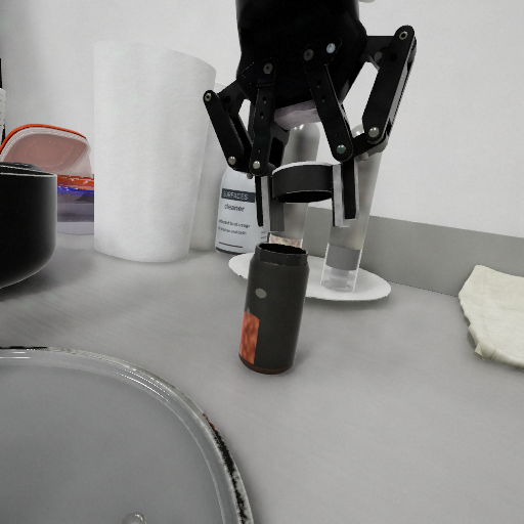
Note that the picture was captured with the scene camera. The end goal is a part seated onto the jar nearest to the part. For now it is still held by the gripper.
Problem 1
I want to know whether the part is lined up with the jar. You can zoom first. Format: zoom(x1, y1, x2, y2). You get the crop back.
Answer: zoom(230, 140, 390, 300)
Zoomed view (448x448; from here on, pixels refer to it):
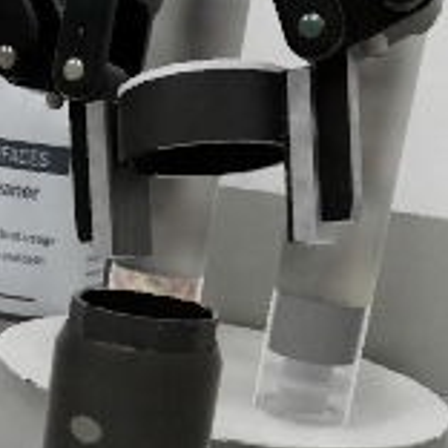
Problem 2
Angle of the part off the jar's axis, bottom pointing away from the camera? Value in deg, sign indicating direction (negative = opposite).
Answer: -12
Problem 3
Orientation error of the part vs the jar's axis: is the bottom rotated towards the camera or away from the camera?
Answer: towards
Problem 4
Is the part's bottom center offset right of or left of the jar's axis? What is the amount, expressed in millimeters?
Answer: right, 10 mm
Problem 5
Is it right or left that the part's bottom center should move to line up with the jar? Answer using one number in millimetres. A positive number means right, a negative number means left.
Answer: -10
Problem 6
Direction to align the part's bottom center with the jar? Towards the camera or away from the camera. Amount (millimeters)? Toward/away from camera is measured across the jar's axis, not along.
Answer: Unclear from this view: somewhere between 12 mm towards and 4 mm away. I'd look again from closer, or from another side.
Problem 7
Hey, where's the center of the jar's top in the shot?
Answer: [145, 304]
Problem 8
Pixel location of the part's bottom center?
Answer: [209, 160]
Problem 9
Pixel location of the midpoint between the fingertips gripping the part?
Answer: [214, 263]
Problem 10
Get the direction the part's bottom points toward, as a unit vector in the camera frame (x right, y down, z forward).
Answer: [0.04, 1.00, 0.00]
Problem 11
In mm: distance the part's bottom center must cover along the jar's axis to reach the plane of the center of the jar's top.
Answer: 35 mm
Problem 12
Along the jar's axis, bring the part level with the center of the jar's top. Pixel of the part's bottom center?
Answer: [186, 308]
